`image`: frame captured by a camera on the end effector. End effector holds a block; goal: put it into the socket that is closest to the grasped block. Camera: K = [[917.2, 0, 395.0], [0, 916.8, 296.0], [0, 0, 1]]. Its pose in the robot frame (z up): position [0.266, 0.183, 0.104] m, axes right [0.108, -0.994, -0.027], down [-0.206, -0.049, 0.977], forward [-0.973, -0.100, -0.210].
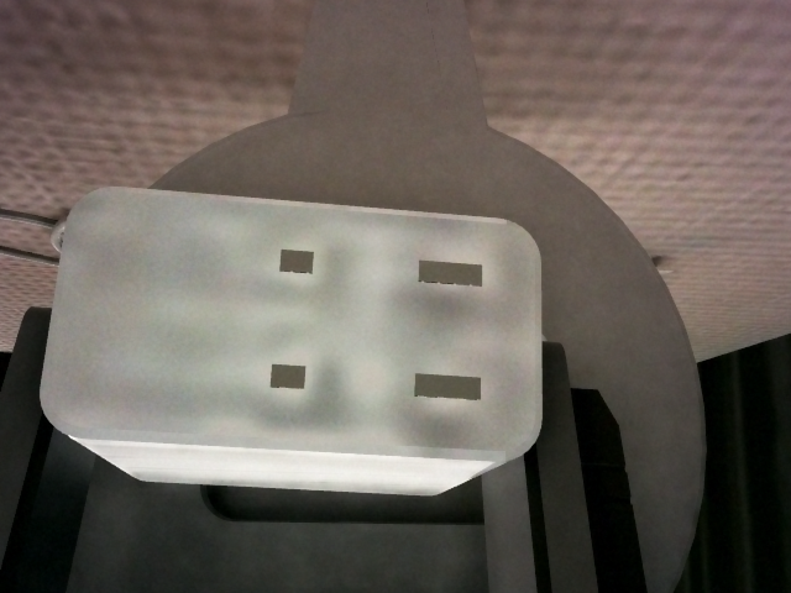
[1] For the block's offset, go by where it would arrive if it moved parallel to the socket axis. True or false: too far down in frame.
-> False

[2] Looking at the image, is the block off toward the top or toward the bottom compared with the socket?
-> It's off toward the top of the image.

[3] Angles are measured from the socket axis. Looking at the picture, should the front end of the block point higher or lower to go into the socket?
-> higher

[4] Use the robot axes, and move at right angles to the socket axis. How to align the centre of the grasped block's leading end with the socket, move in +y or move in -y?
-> -y

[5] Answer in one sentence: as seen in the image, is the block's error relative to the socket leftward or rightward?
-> Its error is leftward.

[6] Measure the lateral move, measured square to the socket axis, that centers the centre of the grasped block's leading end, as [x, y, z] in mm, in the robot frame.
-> [0.0, -14.3, 2.0]

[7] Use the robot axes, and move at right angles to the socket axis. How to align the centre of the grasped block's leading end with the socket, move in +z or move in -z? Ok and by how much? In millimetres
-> 2.0 mm +z

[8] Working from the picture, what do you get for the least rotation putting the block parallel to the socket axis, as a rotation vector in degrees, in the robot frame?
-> [0, -5, 1]

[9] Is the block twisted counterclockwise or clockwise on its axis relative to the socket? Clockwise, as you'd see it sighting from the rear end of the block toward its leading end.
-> clockwise

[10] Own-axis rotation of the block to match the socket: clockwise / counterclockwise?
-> counterclockwise
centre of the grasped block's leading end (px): [296, 400]
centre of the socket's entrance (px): [382, 419]
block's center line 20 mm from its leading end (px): [298, 375]
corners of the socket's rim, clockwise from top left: [210, 313], [553, 326], [556, 526], [197, 521]
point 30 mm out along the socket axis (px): [404, 402]
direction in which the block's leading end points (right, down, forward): [-0.12, 0.28, 0.95]
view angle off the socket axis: 7°
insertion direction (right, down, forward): [-0.11, 0.21, 0.97]
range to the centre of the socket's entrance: 15.2 cm

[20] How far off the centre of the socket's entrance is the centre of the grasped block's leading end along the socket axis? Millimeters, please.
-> Hard to tell when looking along the axis: probably 0 to 15 mm. A look from the side would help.
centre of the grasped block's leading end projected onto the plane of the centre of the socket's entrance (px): [296, 404]
